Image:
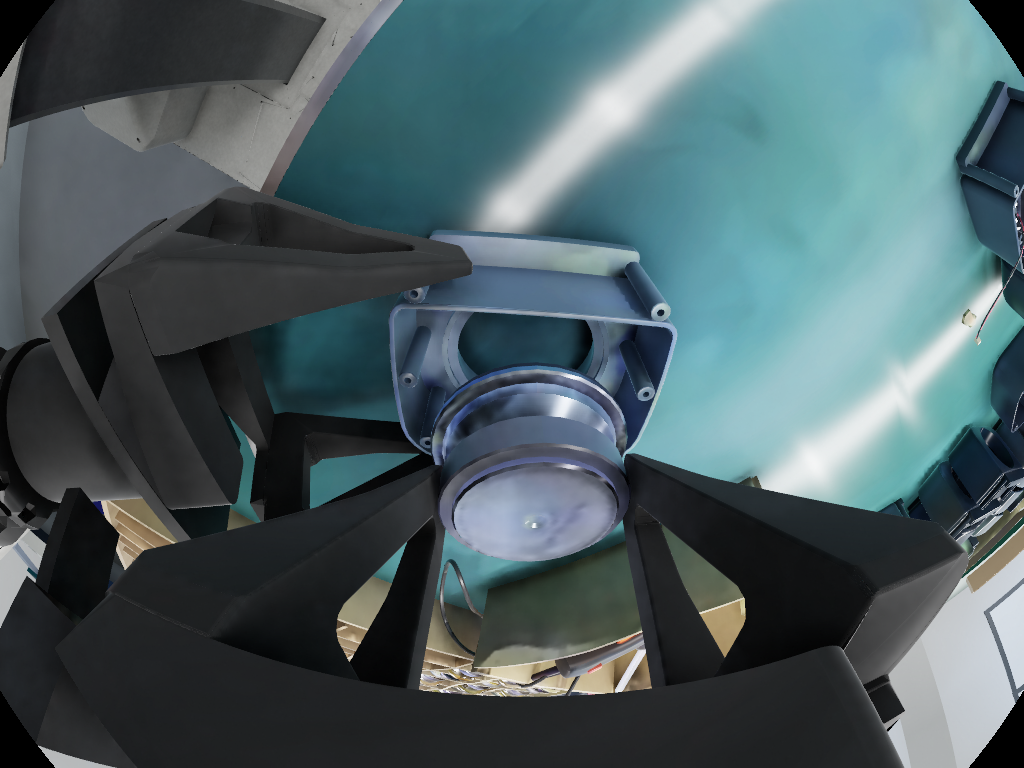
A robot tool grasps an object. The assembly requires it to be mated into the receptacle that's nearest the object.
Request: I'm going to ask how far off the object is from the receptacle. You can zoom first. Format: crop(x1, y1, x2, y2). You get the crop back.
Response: crop(260, 160, 850, 750)
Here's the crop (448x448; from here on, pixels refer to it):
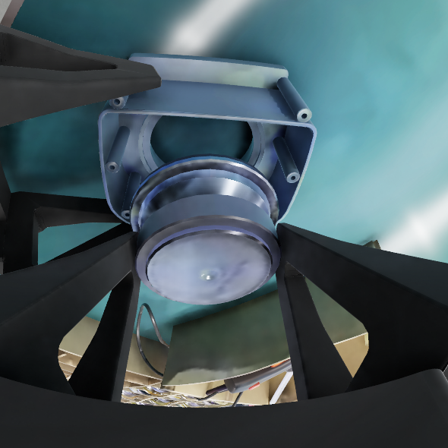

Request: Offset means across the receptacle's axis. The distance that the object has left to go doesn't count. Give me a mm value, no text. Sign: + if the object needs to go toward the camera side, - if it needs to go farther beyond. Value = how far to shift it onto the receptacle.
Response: 2.9

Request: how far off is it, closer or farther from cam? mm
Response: farther, 2.9 mm

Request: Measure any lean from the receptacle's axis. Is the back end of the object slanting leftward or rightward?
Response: It slants rightward.

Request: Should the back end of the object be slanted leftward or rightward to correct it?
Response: It should be slanted leftward.
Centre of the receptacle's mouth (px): (203, 182)
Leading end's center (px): (204, 215)
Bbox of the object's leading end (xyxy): [131, 154, 275, 259]
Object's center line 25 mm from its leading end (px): (209, 271)
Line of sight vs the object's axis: 44.2°
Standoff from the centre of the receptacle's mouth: 14.4 mm
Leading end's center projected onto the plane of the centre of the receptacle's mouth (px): (203, 188)
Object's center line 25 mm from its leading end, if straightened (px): (206, 273)
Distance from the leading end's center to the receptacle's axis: 3.0 mm
